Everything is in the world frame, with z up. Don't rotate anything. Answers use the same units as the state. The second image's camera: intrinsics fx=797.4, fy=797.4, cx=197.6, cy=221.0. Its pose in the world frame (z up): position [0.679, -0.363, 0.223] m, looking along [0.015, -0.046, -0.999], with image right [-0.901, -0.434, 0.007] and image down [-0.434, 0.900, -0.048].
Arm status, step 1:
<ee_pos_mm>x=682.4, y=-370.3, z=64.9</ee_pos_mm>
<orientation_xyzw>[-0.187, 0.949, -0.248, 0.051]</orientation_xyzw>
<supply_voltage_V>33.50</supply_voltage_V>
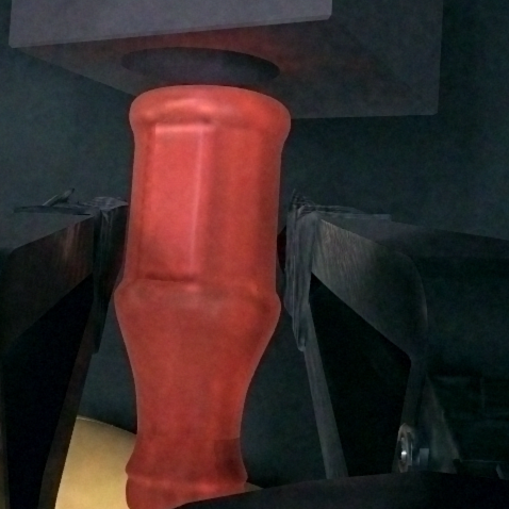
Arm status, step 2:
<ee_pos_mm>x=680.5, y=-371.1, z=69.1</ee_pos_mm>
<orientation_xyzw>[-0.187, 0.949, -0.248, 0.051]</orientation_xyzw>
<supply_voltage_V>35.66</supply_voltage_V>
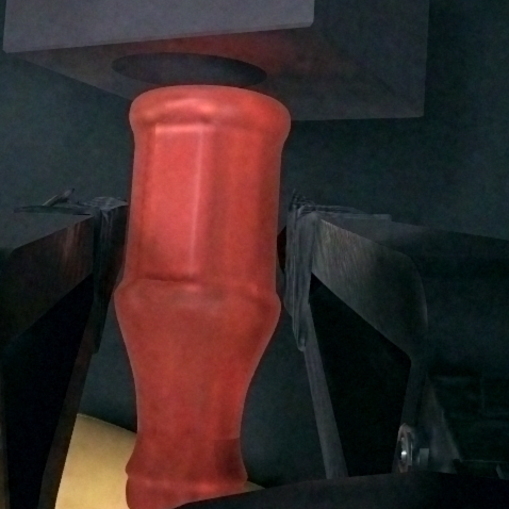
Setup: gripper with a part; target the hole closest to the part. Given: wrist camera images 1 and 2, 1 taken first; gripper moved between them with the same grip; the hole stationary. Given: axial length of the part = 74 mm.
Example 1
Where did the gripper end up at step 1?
x=682.4, y=-370.3, z=64.9
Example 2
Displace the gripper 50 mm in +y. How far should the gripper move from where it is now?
x=0.0, y=50.0, z=0.0
